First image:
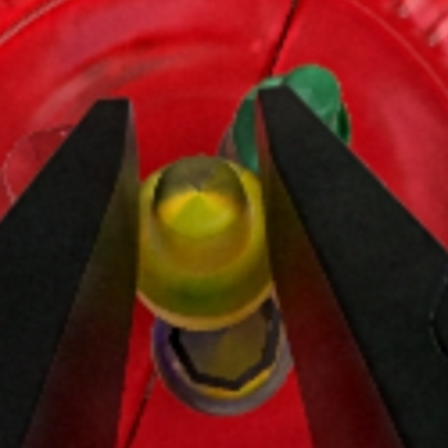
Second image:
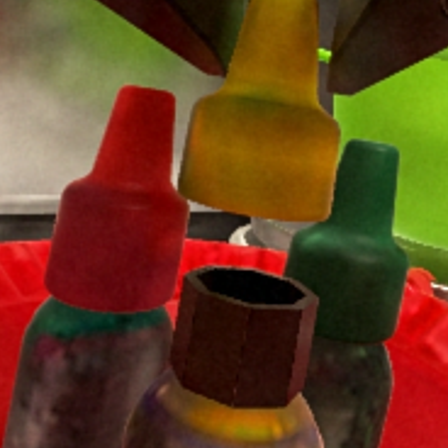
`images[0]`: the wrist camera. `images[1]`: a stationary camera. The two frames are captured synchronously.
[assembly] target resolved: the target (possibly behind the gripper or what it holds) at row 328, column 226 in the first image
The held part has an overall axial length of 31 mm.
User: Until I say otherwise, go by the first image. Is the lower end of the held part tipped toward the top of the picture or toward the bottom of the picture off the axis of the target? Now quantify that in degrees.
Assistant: 2° down

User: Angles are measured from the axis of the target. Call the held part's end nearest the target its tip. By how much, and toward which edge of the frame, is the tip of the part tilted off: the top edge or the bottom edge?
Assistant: 2° toward the bottom edge

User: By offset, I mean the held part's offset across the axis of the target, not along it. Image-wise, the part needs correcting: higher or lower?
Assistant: Lower

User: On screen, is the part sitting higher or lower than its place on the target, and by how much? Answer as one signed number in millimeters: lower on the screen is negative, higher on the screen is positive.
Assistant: +9.3 mm

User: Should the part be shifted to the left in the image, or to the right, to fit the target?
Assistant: It should be shifted to the right.

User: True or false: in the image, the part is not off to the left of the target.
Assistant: False
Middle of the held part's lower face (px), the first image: [205, 252]
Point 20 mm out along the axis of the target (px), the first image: [229, 316]
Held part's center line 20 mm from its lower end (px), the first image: [201, 219]
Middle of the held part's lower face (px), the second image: [251, 207]
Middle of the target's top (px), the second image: [251, 285]
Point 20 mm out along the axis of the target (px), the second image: [279, 123]
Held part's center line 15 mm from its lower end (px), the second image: [269, 100]
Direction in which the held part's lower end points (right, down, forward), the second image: [-0.16, 0.99, -0.04]
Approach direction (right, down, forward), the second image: [-0.17, 0.99, 0.00]
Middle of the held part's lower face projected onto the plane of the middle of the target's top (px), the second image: [242, 262]
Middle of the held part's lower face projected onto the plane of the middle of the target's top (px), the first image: [205, 261]
